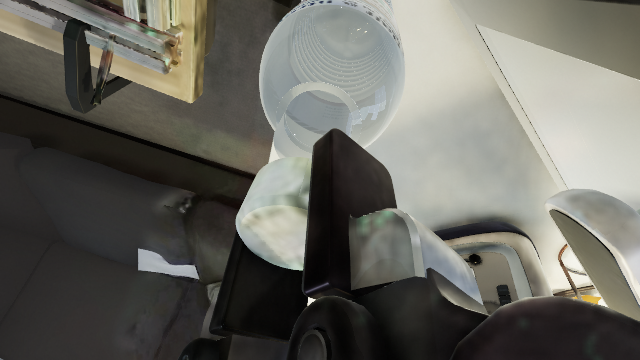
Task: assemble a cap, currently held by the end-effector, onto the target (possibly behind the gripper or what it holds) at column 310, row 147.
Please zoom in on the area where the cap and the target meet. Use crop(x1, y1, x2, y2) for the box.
crop(180, 10, 420, 250)
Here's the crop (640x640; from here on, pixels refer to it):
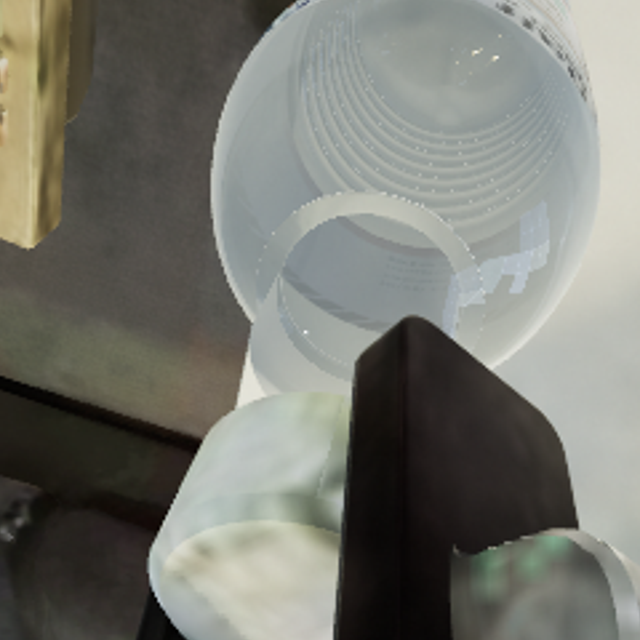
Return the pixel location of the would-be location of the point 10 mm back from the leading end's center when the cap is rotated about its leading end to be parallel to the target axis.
(306, 581)
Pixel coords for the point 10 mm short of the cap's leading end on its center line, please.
(307, 580)
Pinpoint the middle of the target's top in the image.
(349, 366)
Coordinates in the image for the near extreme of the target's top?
(375, 276)
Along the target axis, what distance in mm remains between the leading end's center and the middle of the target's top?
18.9 mm
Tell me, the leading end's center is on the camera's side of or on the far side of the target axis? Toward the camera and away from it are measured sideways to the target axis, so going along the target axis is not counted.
Far side
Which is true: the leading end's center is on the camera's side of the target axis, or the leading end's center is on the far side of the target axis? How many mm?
2.5 mm to the far side
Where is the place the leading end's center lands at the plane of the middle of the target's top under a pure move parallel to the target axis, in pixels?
(361, 387)
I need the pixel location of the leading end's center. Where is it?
(328, 501)
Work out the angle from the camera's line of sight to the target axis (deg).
37
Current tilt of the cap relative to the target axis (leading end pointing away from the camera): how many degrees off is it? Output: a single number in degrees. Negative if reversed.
+1
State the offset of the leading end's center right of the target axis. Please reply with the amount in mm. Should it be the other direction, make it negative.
+2.1
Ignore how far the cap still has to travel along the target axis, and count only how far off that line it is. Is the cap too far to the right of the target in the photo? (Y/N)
Y
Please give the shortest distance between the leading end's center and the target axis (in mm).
3.3
